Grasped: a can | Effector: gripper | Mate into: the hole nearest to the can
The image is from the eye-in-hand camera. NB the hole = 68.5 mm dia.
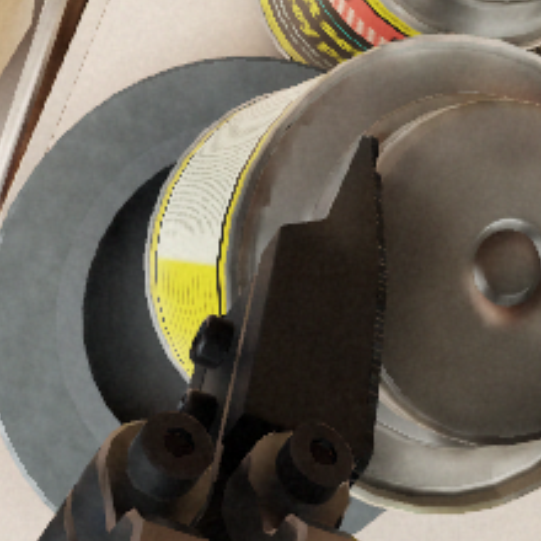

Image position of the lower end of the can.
(315, 254)
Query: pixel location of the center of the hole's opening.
(250, 302)
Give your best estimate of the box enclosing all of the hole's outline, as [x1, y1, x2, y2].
[83, 142, 401, 474]
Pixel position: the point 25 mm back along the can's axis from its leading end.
(350, 256)
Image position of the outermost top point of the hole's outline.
(259, 140)
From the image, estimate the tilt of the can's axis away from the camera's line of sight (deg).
15
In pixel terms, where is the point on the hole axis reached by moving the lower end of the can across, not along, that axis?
(276, 304)
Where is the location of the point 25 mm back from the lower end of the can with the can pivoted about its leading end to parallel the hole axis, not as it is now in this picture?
(349, 251)
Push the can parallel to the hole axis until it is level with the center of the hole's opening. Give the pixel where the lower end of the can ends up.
(286, 256)
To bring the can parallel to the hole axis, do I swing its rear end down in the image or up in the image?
up
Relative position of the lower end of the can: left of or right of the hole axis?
right
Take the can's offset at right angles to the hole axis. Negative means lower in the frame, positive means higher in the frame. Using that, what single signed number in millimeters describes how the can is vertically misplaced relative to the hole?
+9.6 mm
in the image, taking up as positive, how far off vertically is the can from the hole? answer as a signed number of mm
+9.6 mm
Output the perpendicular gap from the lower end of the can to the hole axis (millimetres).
12.1
